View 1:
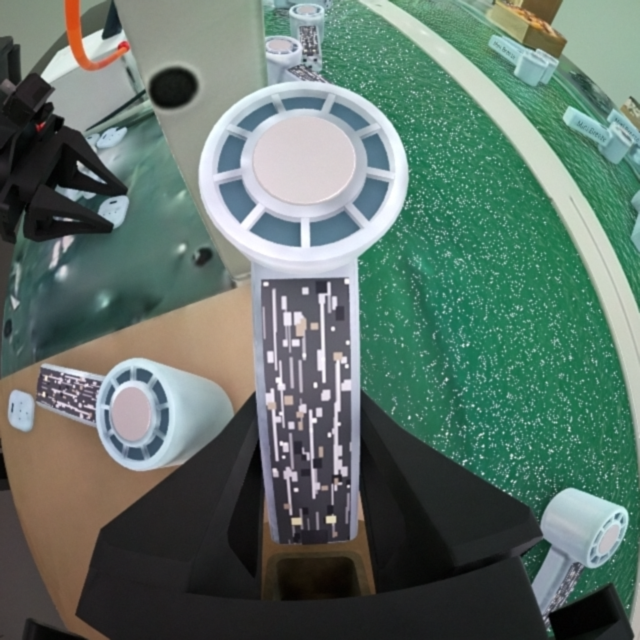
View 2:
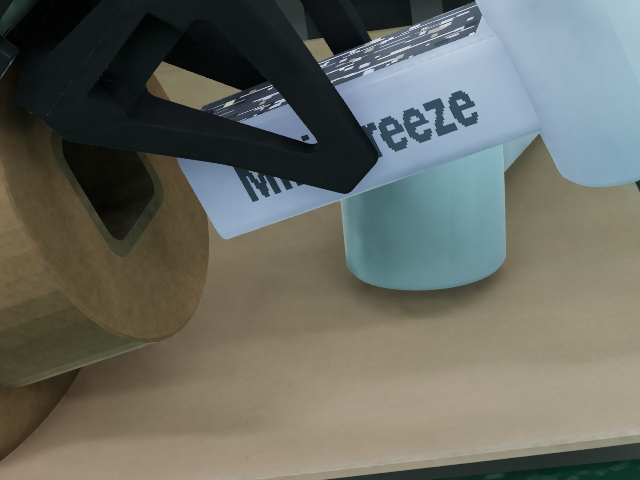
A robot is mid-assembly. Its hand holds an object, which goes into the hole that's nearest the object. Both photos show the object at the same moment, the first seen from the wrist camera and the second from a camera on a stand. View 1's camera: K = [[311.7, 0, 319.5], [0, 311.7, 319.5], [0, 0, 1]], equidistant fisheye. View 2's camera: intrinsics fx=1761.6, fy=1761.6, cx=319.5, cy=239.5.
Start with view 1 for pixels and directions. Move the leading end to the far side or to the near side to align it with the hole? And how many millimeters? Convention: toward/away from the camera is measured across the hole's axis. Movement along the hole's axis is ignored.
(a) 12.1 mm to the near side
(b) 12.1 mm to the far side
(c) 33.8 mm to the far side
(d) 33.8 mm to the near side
a
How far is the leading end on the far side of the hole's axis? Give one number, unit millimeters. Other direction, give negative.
12.1
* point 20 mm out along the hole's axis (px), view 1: (315, 554)
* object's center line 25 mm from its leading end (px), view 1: (310, 466)
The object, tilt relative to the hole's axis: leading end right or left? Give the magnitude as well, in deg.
right, 1.1 degrees
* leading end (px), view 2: (213, 172)
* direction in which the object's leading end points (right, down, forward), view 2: [-0.86, 0.29, 0.41]
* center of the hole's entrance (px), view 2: (109, 168)
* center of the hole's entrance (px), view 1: (316, 585)
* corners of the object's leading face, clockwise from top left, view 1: (275, 498), (347, 495), (359, 541), (270, 545)
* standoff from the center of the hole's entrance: 28.4 mm
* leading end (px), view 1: (313, 519)
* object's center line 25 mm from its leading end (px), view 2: (291, 143)
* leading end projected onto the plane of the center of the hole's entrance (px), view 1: (314, 565)
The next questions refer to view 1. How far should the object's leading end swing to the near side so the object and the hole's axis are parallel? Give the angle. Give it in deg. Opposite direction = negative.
-0.7
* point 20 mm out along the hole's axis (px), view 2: (167, 145)
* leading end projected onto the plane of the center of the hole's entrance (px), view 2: (130, 203)
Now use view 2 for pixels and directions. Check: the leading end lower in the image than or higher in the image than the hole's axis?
lower
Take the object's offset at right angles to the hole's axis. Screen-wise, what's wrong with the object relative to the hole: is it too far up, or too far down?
It's too far down on the screen.
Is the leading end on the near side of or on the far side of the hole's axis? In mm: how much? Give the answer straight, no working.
far side, 4.2 mm
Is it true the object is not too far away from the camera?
No
